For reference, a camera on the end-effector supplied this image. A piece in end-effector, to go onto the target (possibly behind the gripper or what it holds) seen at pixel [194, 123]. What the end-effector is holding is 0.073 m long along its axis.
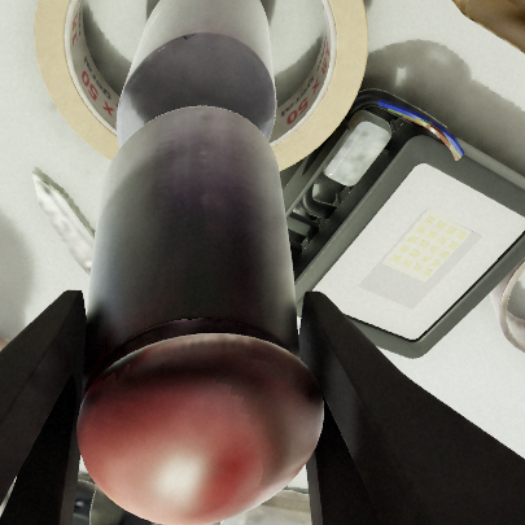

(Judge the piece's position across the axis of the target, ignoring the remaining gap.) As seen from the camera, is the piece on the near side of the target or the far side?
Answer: far
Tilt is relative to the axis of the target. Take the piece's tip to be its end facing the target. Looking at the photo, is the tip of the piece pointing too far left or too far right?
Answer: It's pointing too far left.
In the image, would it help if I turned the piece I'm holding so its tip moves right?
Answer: Yes
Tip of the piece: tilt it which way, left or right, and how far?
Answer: 3.8° to the right
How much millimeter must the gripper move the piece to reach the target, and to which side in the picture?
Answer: 1 mm to the left
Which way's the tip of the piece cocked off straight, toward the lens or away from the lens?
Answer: Away
